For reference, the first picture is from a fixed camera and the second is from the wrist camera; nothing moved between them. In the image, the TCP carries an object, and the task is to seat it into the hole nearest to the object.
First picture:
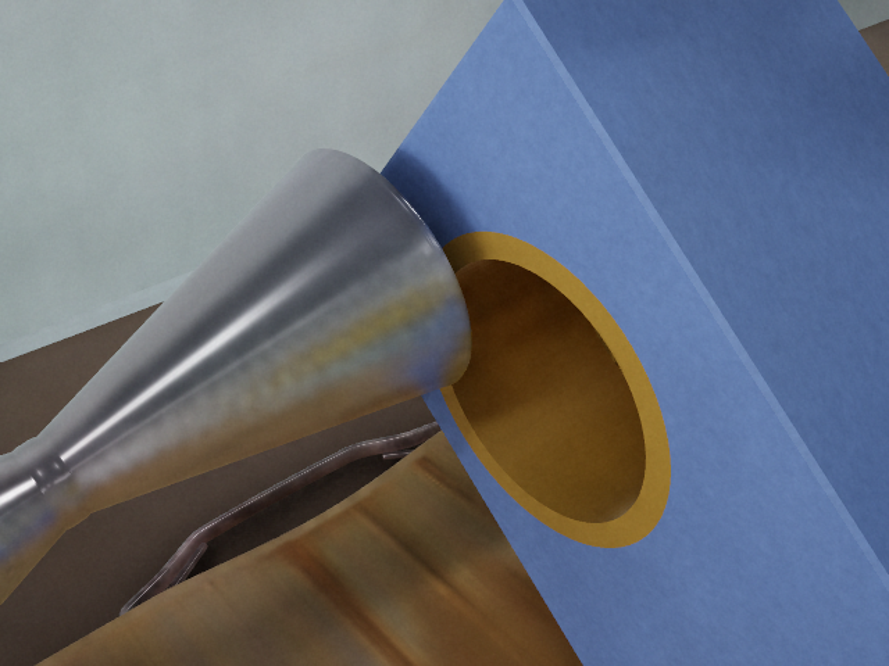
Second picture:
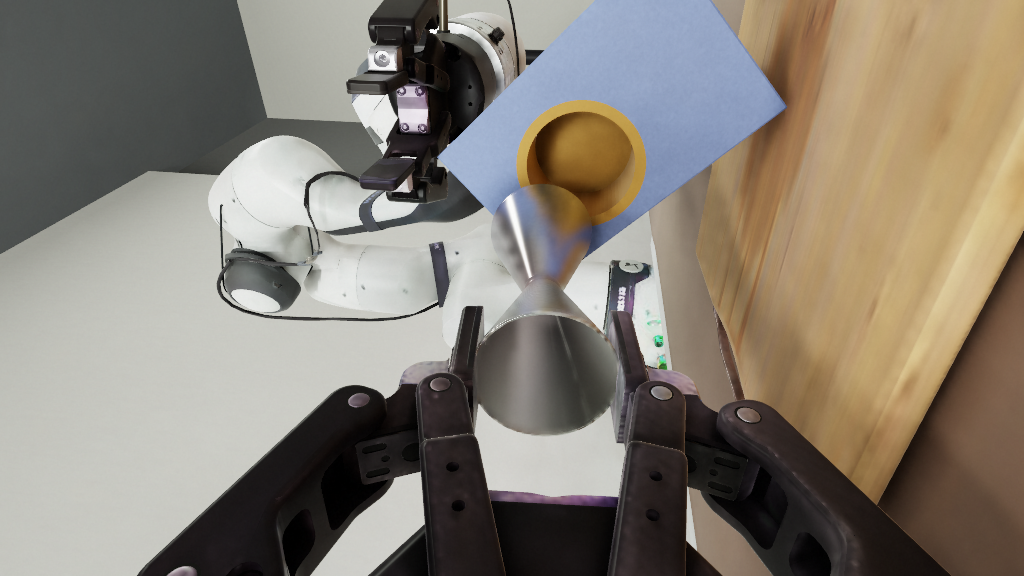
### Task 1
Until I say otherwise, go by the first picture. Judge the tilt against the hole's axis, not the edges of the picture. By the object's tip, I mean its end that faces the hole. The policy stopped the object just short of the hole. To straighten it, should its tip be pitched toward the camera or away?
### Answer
Its tip should be pitched away from the camera.

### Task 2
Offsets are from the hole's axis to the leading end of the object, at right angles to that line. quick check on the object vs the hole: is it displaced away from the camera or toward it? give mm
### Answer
away from the camera, 13.8 mm

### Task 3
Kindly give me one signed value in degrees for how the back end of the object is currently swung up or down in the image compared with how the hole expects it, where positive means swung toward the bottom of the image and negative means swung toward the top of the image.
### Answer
+6°

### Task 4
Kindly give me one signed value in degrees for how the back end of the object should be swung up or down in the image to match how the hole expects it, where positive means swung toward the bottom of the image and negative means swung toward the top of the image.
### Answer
-6°

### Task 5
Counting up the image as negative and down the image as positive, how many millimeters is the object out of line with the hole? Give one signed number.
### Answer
-31.4 mm
